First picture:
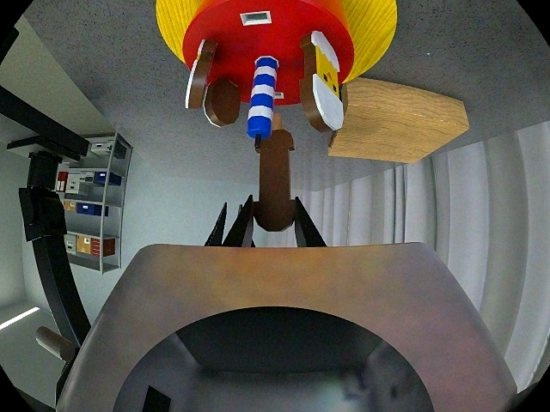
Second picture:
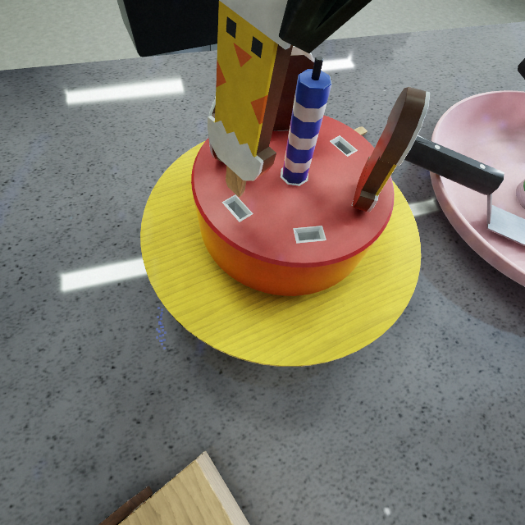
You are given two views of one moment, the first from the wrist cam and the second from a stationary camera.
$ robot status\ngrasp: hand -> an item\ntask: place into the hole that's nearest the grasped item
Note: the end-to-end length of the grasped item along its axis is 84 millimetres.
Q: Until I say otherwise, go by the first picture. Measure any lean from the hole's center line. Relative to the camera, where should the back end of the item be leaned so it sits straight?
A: Away from the camera

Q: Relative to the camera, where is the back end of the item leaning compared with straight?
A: Toward the camera

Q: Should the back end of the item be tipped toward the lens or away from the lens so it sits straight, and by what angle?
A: Away from the lens, 4.8°

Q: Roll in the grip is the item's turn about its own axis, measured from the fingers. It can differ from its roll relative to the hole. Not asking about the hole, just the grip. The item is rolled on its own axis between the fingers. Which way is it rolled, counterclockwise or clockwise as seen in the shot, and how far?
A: Counterclockwise, 14.0°

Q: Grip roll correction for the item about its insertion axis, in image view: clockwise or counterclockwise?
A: clockwise

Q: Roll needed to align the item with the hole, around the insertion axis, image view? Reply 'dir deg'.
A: cw 7.1

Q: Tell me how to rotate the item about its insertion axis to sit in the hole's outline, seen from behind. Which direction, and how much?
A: Clockwise, 7.1 degrees

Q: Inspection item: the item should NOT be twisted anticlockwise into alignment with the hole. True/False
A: True

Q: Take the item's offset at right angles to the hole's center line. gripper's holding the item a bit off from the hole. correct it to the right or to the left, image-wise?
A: to the left

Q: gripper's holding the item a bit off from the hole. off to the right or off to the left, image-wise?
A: to the right

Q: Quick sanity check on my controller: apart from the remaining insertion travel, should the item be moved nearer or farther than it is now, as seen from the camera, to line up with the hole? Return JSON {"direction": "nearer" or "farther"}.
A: {"direction": "nearer"}

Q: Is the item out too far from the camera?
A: Yes

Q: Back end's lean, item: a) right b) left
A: a

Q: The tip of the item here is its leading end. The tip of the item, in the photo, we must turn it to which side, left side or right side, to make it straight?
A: right

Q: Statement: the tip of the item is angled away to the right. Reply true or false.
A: false
